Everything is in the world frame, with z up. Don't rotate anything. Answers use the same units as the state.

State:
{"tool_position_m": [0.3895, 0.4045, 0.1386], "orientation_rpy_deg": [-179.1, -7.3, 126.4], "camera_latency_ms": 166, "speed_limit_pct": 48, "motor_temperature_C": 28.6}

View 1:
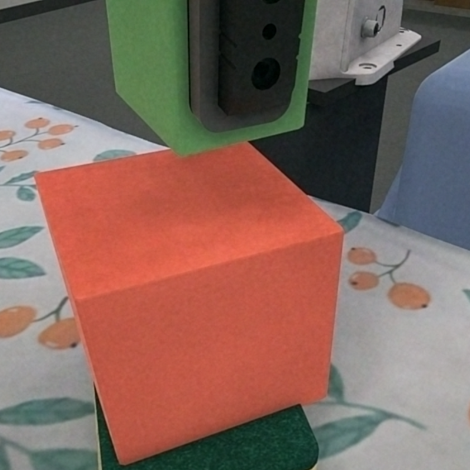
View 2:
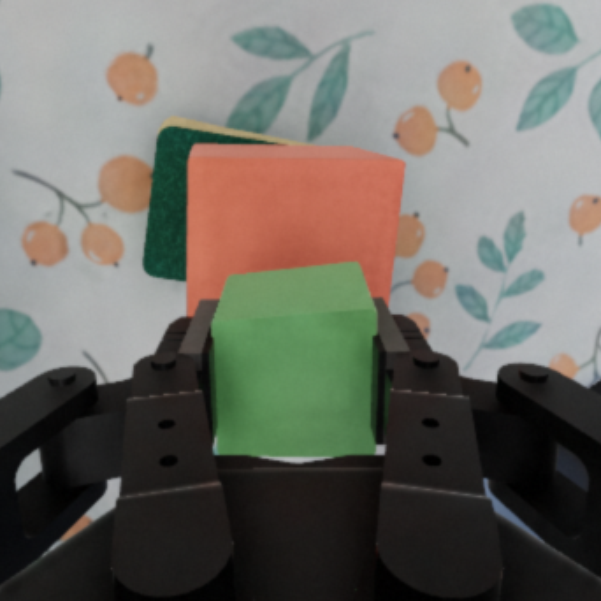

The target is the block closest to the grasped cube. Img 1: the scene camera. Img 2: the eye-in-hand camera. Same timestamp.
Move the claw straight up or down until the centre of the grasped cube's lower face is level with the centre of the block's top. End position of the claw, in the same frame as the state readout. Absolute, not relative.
[0.3895, 0.4045, 0.1136]
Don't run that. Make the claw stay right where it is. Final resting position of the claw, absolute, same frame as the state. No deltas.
[0.3895, 0.4045, 0.1386]
